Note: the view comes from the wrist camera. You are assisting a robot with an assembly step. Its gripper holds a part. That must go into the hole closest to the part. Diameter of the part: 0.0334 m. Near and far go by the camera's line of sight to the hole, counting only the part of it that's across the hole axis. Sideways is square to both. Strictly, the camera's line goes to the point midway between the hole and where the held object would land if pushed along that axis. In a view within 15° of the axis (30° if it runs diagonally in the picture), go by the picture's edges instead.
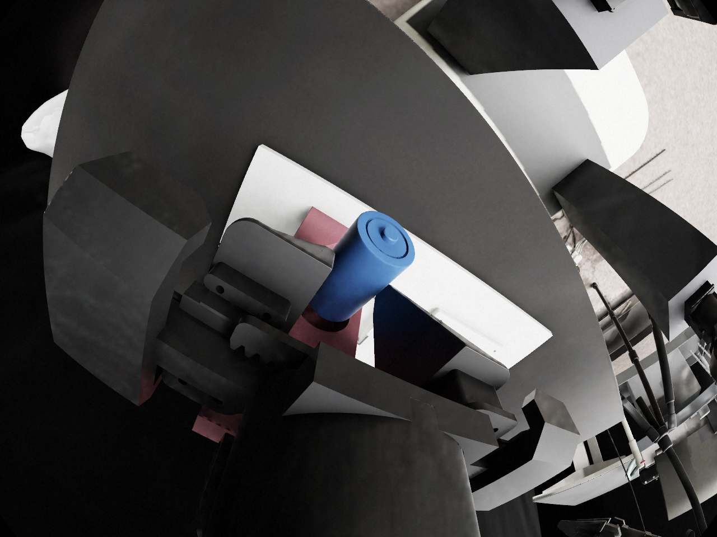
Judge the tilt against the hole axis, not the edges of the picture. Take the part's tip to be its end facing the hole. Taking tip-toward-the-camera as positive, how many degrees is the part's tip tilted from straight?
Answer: -10 degrees
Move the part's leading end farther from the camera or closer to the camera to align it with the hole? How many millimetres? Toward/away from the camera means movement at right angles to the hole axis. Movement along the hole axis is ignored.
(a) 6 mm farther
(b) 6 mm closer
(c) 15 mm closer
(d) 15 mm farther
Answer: b
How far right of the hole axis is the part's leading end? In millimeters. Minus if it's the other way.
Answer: 0
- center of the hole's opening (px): (323, 305)
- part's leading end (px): (330, 296)
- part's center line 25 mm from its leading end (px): (352, 274)
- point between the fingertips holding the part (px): (357, 273)
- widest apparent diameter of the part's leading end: 56 px
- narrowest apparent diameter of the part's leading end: 43 px
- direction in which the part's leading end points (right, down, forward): [-0.52, 0.54, 0.66]
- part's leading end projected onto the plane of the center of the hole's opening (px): (327, 300)
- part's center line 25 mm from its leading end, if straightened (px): (353, 268)
